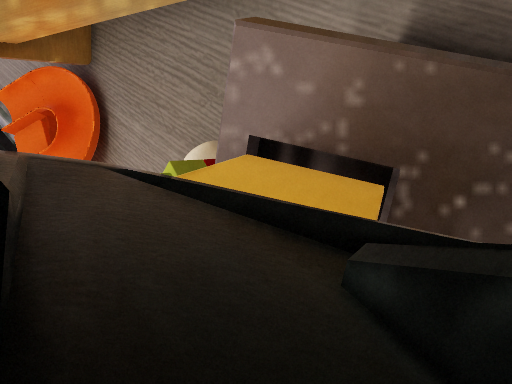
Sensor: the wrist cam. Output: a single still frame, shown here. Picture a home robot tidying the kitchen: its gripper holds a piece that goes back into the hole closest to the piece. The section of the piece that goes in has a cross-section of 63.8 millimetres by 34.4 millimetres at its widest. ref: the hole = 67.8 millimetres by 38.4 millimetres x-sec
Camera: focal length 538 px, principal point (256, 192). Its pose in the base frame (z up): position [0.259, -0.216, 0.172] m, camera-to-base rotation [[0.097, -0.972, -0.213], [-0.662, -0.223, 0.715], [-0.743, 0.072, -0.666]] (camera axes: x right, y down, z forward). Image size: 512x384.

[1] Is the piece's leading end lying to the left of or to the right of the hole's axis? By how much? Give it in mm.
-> 0.5 mm left

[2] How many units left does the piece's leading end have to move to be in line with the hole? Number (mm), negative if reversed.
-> -0.5

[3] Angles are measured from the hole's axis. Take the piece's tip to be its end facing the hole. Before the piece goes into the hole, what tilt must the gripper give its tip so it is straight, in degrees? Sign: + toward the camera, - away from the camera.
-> +9°

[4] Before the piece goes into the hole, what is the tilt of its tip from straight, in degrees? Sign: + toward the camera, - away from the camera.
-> -9°

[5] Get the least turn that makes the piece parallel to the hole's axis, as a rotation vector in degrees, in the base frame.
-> [5, -8, -6]

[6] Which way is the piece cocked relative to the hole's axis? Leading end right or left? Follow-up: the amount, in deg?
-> 6° right

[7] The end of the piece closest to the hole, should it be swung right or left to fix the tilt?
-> It should be swung left.

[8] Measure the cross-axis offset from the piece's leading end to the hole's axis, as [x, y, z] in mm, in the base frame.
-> [0.7, -0.6, -0.3]

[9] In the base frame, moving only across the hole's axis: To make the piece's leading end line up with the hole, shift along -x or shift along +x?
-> +x

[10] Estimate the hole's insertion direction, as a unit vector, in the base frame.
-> [0.14, 0.60, -0.79]

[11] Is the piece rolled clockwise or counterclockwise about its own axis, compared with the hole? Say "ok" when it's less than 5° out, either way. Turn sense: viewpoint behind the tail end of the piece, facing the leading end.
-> ok

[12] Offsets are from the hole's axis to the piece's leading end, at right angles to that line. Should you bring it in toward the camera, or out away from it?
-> In toward the camera

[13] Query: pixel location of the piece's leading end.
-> (289, 290)

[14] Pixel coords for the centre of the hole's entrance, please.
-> (298, 269)

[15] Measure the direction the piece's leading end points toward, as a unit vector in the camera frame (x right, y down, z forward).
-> [0.27, -0.15, 0.95]

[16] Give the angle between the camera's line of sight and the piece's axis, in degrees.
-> 23

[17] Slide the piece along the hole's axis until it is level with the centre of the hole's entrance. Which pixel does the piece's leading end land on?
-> (295, 271)

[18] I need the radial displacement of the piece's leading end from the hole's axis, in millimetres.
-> 1.0
